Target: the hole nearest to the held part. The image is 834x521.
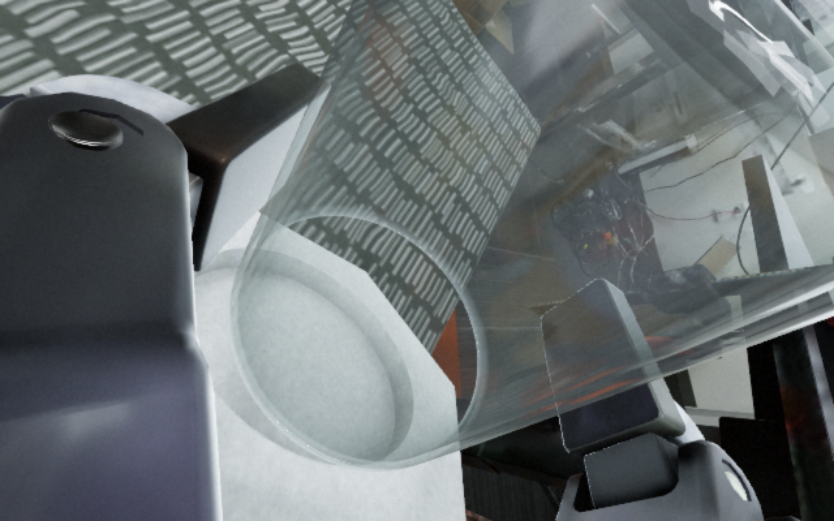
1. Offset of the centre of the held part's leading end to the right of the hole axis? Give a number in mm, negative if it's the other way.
8.7

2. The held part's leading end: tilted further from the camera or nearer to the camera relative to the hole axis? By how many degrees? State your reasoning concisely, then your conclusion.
If it were straight, the held part would be seen about 65° from end-on
It's seen about 39° from end-on
Its back end leans 65 - 39 = 26° nearer to the camera, so its leading end points further from the camera
Final answer: 26° further

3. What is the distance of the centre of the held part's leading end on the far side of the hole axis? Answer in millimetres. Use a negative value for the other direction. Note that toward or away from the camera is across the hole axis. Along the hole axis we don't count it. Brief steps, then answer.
Leading end at [377, 316], hole at [320, 336]
Gap along the axis ≈ 22.2 mm
Pushed straight in, it lands at [332, 363]
Its miss has a component of 11.5 px nearer to the camera
Scale that way ≈ 1.83 px/mm
Offset = 11.5 / 1.83 = 6.3 mm
Final answer: -6.3
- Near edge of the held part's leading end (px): [277, 430]
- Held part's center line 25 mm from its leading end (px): [422, 273]
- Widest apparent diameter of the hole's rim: 270 px
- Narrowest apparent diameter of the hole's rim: 167 px
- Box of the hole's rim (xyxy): [182, 248, 413, 465]
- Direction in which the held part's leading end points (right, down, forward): [-0.54, 0.55, 0.64]
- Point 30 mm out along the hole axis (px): [378, 274]
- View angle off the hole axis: 57°
